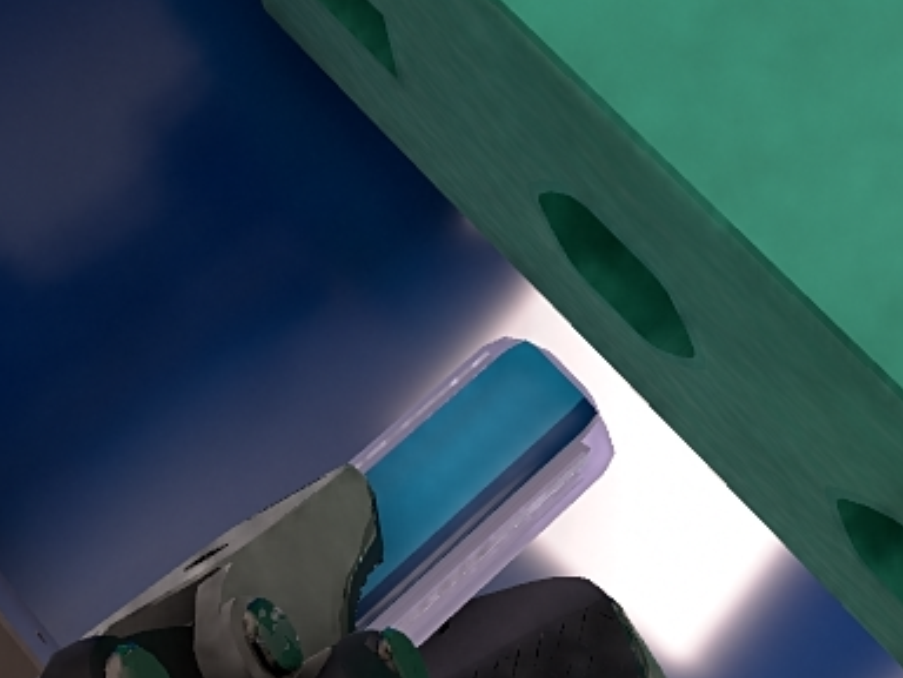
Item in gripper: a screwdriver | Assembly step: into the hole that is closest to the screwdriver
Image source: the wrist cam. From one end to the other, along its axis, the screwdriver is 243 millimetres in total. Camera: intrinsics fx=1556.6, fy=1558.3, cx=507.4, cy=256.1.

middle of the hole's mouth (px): (614, 275)
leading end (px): (569, 385)
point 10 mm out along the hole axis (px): (557, 326)
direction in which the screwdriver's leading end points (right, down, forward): [0.73, -0.63, 0.27]
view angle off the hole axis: 76 deg
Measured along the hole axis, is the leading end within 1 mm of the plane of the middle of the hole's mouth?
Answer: no
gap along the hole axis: 12 mm
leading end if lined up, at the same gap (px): (544, 338)
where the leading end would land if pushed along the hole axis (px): (636, 325)
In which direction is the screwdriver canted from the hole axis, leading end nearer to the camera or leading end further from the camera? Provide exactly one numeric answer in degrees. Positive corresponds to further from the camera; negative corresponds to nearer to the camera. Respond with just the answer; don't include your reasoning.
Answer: 4
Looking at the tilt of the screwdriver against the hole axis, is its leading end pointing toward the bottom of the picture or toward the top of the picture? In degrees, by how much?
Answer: 0 deg
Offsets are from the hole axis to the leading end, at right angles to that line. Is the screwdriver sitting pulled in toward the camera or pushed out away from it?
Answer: Pushed out away from the camera, 10 mm.
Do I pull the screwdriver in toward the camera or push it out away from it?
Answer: Pull it in toward the camera, 10 mm.
